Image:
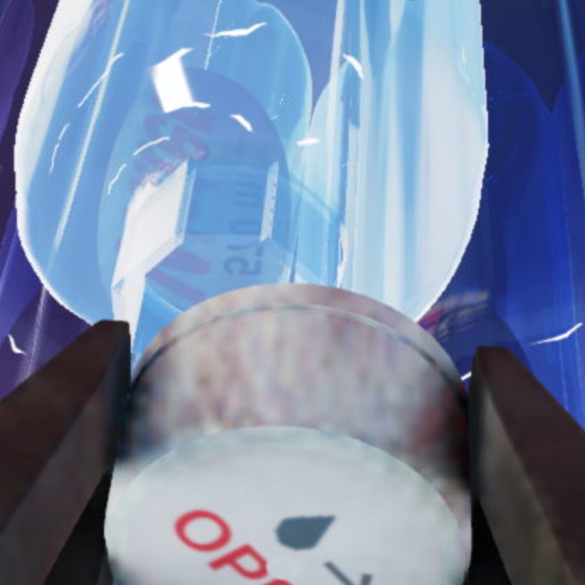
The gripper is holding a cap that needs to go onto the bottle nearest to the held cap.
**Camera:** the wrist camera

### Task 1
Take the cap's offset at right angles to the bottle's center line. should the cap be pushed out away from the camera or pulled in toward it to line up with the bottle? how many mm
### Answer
pushed out away from the camera, 12 mm
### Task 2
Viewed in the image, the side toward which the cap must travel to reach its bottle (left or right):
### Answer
Left
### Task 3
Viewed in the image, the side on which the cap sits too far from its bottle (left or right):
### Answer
Right
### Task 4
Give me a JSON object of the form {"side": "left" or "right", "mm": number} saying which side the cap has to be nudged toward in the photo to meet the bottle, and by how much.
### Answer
{"side": "left", "mm": 8}
